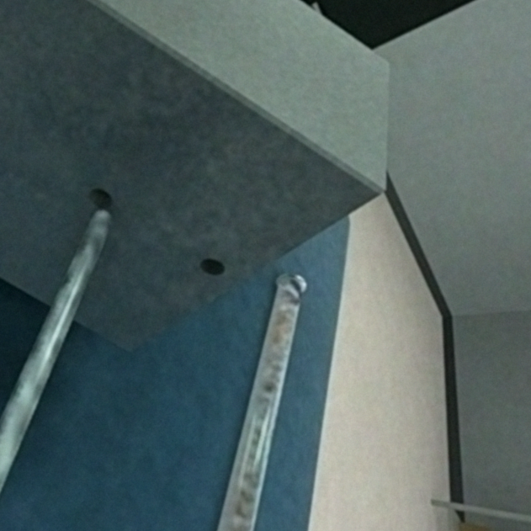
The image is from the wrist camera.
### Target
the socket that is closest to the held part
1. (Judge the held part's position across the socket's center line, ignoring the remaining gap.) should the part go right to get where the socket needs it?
no
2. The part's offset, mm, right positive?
2.4 mm
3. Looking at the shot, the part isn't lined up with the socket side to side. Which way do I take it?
Left
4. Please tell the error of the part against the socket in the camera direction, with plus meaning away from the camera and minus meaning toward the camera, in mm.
+1.4 mm
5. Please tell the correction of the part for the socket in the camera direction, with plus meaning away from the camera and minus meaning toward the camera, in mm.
-1.4 mm
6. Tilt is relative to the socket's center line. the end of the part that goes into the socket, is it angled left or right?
left
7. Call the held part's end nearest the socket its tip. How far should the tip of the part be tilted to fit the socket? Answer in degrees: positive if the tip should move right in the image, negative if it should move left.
+4°
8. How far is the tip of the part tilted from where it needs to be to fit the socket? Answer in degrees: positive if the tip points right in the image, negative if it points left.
-4°
